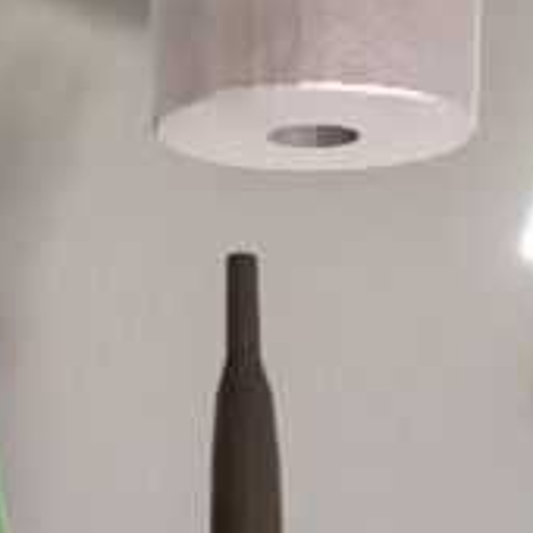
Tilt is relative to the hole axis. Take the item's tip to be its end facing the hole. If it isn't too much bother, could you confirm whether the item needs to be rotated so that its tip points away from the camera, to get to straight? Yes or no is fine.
No
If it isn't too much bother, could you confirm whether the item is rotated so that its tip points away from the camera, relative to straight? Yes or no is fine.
Yes
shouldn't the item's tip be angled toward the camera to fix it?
yes
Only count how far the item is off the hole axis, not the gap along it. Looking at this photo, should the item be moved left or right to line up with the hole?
It should be moved right.
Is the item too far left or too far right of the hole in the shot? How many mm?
Left, 8.4 mm
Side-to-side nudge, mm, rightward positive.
8.4 mm
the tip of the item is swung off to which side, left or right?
left
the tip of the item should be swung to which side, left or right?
right
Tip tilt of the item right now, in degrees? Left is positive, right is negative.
+2°
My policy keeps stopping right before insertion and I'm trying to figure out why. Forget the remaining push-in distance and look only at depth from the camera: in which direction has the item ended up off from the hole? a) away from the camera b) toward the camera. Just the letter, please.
a
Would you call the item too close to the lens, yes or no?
No
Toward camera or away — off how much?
7.8 mm away from the camera.
